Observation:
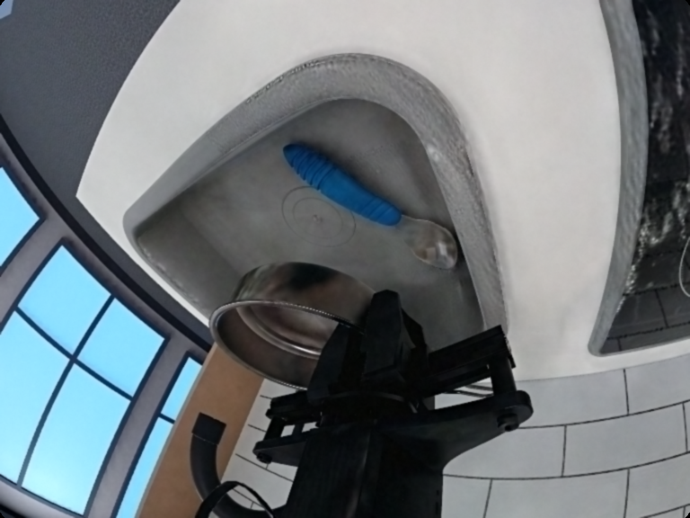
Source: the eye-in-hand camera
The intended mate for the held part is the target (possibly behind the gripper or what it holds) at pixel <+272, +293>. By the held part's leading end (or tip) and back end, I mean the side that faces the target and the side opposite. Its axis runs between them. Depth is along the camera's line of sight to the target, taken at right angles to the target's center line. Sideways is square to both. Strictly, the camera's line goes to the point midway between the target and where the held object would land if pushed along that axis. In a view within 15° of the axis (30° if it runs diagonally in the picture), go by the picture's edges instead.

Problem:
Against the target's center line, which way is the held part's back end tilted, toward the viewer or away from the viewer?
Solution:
Toward
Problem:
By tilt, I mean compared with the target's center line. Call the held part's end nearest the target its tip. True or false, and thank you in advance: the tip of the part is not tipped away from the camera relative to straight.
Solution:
False
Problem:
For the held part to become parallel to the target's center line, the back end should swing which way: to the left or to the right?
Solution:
Left
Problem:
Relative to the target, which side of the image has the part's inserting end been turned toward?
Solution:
Left
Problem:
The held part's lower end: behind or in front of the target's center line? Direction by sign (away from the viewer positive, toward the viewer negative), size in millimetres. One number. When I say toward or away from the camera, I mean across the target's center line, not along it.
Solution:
-11.8
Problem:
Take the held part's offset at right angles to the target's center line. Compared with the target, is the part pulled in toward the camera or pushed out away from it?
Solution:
Pulled in
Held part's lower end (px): (314, 314)
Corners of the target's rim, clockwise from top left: (122, 235), (388, 59), (495, 357), (249, 349)
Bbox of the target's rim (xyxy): [122, 59, 495, 357]
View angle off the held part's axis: 58 deg
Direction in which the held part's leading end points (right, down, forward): [0.16, -0.70, 0.69]
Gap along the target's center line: 6.7 mm
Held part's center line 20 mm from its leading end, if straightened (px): (301, 346)
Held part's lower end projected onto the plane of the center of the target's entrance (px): (318, 304)
